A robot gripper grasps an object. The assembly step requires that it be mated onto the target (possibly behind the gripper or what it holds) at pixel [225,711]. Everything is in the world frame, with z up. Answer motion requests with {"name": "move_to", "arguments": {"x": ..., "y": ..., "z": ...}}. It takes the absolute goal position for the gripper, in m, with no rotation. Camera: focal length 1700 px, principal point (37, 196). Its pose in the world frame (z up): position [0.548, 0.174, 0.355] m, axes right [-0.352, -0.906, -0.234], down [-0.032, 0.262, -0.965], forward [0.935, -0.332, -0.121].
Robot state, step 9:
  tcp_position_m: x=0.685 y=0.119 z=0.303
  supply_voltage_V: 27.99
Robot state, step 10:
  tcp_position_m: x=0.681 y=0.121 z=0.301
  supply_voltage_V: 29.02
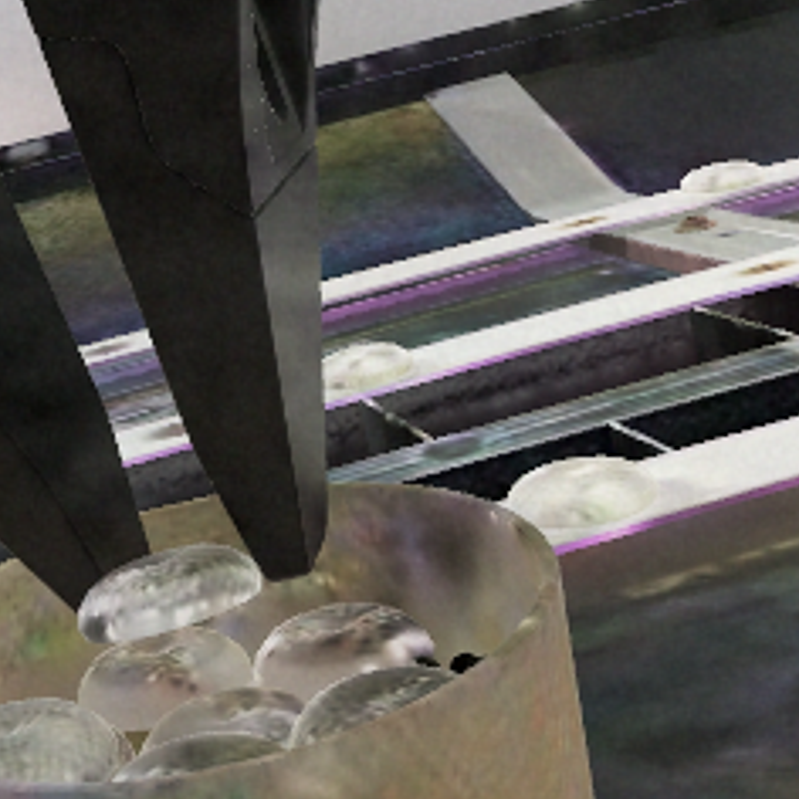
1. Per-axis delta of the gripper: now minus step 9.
x=-0.004 y=0.002 z=-0.002
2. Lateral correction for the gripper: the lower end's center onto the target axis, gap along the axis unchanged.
{"name": "move_to", "arguments": {"x": 0.675, "y": 0.121, "z": 0.301}}
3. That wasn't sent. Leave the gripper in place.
{"name": "move_to", "arguments": {"x": 0.681, "y": 0.121, "z": 0.301}}
